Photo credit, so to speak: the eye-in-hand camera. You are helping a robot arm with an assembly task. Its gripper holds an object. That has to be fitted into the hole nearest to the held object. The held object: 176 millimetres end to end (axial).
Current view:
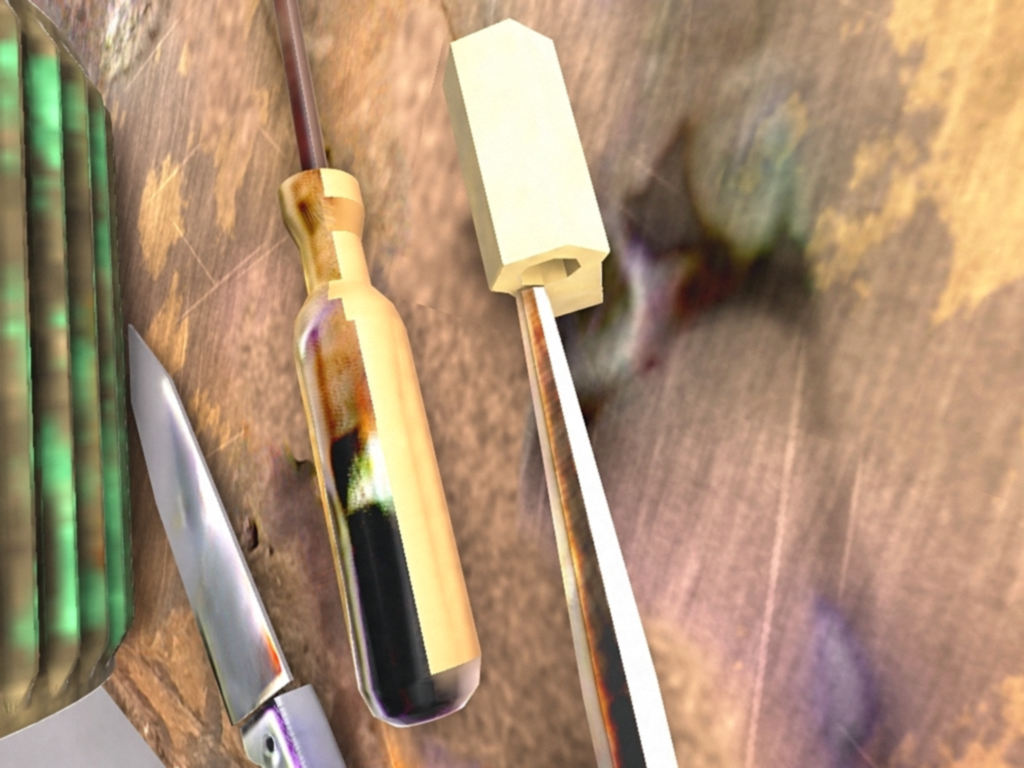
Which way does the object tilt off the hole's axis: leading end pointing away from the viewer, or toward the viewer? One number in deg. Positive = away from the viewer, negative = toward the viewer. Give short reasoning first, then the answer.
If it were straight, the object would be seen about 71° from end-on
It's seen about 72° from end-on
Its rear end leans 72 - 71 = 1° away from the viewer, so its leading end points toward the viewer
Answer: -1

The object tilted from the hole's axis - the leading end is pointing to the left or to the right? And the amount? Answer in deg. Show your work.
Leading end at [531, 293]
50 mm back along its center line: [592, 564]
If it were straight, that would be at [597, 564]
The difference has a component of 5.2 px to the left
At about 5.84 px/mm, that's 5.2 / 5.84 = 0.9 mm
Its rear end leans asin(0.9 / 50) = 1° that way, so its leading end points to the right
Answer: 1 degree right

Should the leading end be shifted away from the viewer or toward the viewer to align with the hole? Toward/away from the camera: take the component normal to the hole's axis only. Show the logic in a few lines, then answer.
Leading end at [531, 293], hole at [548, 272]
Gap along the axis ≈ 1.0 mm
Pushed straight in, it lands at [529, 288]
Its miss has a component of 10.4 px away from the viewer
Scale that way ≈ 1.88 px/mm
Offset = 10.4 / 1.88 = 5.5 mm
Answer: toward

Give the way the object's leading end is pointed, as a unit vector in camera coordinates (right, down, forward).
[-0.21, -0.96, 0.19]

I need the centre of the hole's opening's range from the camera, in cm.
12.5 cm
